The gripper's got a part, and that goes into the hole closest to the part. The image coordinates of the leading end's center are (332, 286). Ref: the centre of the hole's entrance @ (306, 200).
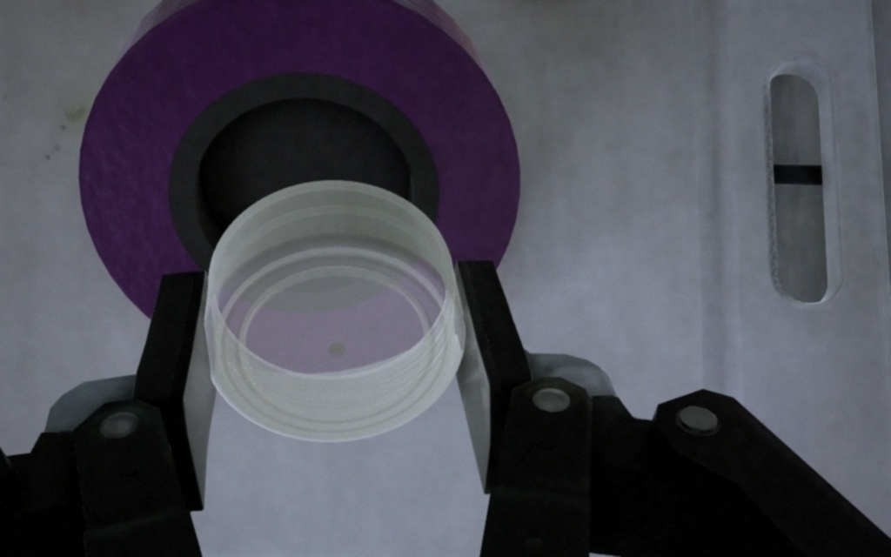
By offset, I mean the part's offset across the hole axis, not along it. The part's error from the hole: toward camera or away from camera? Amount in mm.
Toward camera, 4.8 mm.

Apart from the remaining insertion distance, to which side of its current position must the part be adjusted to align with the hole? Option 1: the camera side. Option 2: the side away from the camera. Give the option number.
2

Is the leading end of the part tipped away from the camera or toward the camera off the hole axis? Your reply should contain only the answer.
Toward

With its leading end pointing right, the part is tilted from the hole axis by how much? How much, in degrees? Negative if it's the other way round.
-1

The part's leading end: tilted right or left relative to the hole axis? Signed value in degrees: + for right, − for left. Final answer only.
-1

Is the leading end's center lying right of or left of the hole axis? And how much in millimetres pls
Right, 5.2 mm

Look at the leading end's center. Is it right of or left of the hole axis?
Right

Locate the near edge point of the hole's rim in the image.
(304, 97)

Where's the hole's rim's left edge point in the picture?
(194, 200)

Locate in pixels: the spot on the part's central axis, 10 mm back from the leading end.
(334, 320)

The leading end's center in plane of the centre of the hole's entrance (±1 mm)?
No

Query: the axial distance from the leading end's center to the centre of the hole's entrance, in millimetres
43.0 mm

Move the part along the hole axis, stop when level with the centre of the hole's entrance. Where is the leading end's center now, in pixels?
(330, 181)

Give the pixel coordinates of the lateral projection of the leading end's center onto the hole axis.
(304, 308)

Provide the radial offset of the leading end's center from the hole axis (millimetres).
7.1 mm
